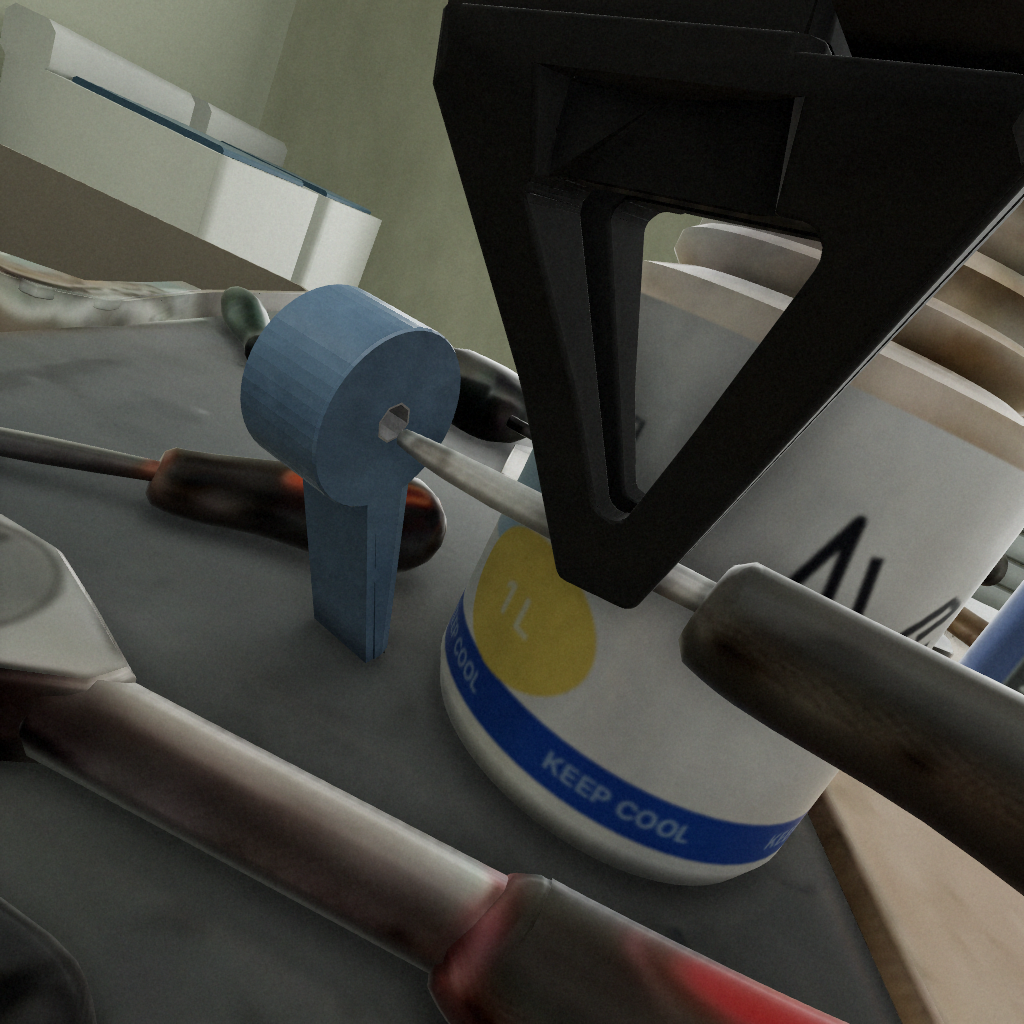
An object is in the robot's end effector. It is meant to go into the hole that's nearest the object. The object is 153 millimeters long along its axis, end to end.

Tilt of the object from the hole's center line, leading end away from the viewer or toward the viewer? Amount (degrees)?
1 deg toward

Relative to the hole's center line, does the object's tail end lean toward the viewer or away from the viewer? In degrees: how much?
1 deg away

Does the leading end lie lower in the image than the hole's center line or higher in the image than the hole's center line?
lower

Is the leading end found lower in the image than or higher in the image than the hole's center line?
lower

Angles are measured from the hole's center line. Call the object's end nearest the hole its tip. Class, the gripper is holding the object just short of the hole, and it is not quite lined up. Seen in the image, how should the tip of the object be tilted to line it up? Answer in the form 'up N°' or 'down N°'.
up 3°

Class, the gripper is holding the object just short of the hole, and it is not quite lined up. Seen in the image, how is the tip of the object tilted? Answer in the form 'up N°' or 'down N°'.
down 3°
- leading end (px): (401, 436)
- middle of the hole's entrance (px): (394, 422)
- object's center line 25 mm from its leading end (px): (503, 496)
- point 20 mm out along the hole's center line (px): (469, 472)
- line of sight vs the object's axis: 57 deg
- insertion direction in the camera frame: [-0.76, -0.51, 0.40]
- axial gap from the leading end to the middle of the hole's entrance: 3.6 mm
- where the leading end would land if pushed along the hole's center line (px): (388, 427)
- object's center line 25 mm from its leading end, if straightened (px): (498, 501)
